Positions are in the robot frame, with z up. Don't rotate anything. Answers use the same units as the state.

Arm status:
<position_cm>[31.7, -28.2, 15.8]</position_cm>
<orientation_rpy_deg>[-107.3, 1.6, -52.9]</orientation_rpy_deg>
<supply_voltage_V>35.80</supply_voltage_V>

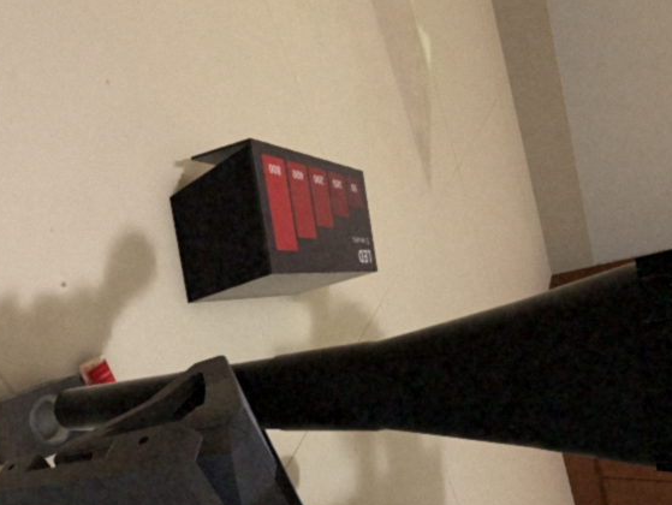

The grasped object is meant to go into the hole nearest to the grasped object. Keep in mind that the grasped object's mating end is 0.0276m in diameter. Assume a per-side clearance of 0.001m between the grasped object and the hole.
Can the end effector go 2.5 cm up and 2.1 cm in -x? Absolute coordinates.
[29.6, -28.2, 18.3]
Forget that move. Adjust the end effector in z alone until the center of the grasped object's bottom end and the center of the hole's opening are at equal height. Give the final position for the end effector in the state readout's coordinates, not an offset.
[31.7, -28.2, 15.4]
